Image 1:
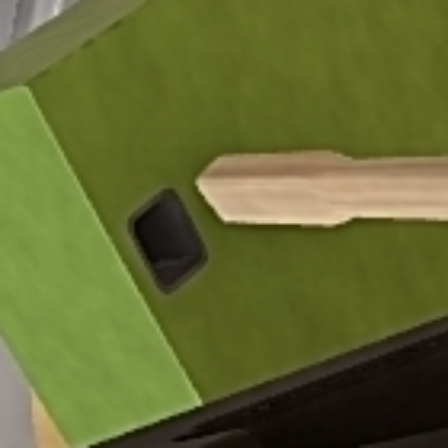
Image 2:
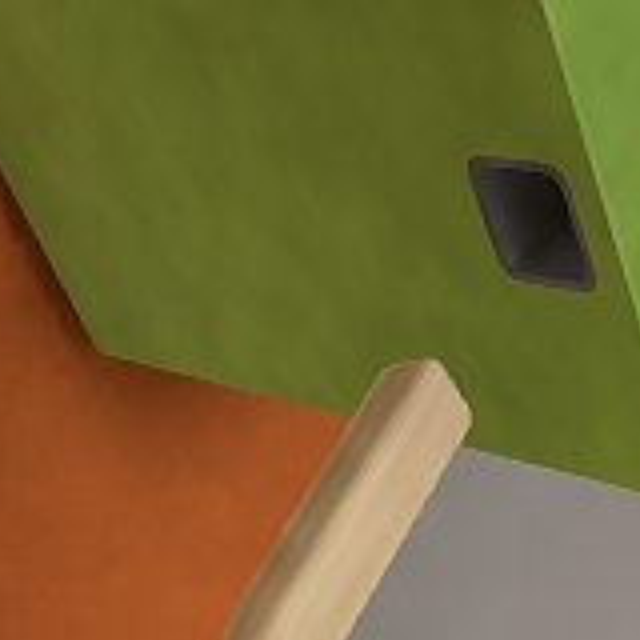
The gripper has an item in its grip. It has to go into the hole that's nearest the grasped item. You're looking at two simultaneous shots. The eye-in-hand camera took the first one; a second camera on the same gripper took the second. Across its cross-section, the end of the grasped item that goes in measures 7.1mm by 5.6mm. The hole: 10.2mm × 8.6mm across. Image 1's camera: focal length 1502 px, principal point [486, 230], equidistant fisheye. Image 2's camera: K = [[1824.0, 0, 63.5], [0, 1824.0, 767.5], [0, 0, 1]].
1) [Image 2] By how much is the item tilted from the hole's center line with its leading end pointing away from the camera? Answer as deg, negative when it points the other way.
11

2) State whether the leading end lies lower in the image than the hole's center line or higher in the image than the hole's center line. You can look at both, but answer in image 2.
lower

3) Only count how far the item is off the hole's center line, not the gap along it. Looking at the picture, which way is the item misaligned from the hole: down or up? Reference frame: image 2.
Down

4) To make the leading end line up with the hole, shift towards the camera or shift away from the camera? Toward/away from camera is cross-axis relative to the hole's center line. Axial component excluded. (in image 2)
towards

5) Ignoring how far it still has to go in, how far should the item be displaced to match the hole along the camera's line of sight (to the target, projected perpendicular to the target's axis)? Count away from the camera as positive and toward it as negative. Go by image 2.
-4.2 mm

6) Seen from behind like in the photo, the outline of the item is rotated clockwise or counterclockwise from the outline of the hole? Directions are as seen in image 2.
counterclockwise

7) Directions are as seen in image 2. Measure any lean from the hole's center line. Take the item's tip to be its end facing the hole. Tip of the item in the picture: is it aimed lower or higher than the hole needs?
higher

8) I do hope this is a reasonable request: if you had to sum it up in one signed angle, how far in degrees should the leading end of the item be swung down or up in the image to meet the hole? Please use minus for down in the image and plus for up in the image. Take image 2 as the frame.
-11°

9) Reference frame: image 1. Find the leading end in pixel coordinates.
[221, 188]

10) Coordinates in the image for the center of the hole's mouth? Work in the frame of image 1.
[168, 240]

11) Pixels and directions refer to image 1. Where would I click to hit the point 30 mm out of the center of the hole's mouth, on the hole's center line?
[329, 217]

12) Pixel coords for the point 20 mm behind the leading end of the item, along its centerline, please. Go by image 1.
[300, 188]

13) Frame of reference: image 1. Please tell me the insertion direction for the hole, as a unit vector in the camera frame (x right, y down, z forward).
[-0.77, 0.10, 0.63]

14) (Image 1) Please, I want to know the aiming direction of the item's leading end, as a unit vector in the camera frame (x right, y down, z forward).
[-0.59, -0.02, 0.81]

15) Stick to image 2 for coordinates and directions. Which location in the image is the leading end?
[432, 388]

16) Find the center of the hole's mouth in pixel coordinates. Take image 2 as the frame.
[531, 224]

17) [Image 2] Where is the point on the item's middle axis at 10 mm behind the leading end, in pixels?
[378, 477]

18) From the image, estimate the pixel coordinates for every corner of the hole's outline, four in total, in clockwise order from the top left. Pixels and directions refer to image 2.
[470, 164], [556, 172], [592, 285], [508, 271]

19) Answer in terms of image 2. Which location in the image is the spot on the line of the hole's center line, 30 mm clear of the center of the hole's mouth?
[274, 473]

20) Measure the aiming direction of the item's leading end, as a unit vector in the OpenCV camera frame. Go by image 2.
[0.49, -0.77, 0.41]

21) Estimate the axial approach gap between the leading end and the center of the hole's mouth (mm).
13.5

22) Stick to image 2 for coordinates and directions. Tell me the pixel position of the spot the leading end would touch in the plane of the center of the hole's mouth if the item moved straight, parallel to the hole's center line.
[541, 280]

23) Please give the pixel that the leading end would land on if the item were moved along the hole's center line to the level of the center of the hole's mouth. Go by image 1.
[153, 200]

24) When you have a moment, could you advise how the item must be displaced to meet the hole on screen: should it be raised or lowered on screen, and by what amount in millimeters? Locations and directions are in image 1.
Lowered, 5.4 mm

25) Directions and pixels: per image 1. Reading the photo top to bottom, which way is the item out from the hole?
Toward the top
